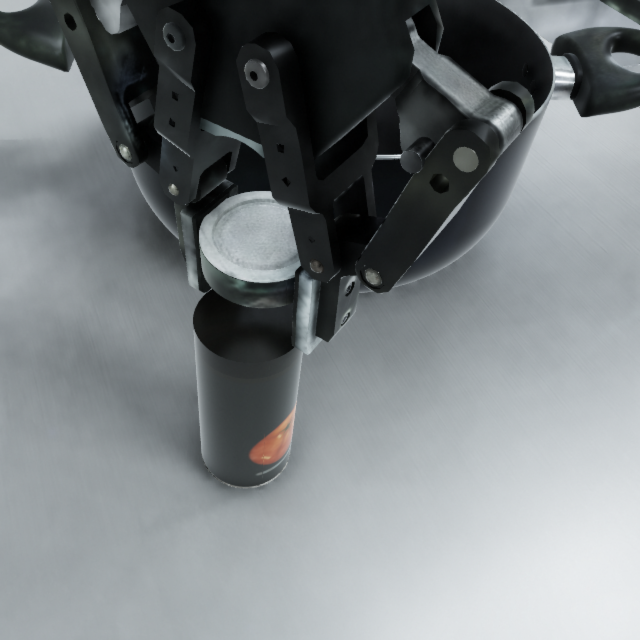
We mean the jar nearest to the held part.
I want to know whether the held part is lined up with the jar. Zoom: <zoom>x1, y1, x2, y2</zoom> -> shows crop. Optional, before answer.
<zoom>180, 210, 420, 450</zoom>
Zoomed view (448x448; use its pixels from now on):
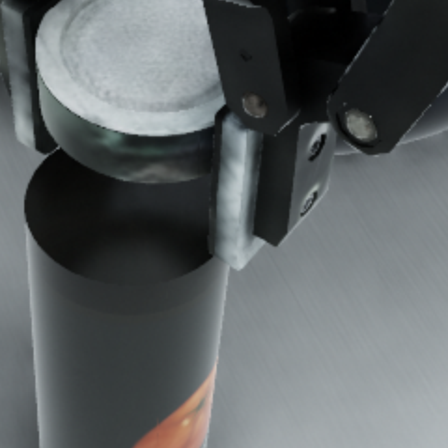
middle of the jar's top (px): [131, 202]
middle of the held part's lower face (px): [155, 95]
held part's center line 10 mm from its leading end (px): [155, 54]
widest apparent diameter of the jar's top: 211 px
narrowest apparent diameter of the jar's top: 155 px
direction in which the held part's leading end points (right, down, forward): [-0.06, 0.62, 0.78]
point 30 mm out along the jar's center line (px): [134, 86]
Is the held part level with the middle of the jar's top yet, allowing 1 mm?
no
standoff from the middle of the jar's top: 26 mm
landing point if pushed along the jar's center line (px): [151, 193]
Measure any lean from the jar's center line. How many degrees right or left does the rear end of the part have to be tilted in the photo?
2.1° right.
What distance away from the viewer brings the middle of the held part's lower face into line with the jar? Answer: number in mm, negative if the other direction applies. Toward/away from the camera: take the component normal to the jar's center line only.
-2
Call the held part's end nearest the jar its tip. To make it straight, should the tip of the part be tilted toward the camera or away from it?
The tip should be tilted 3.5° toward the camera.
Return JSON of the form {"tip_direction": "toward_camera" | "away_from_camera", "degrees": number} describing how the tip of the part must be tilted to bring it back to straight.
{"tip_direction": "toward_camera", "degrees": 3.5}
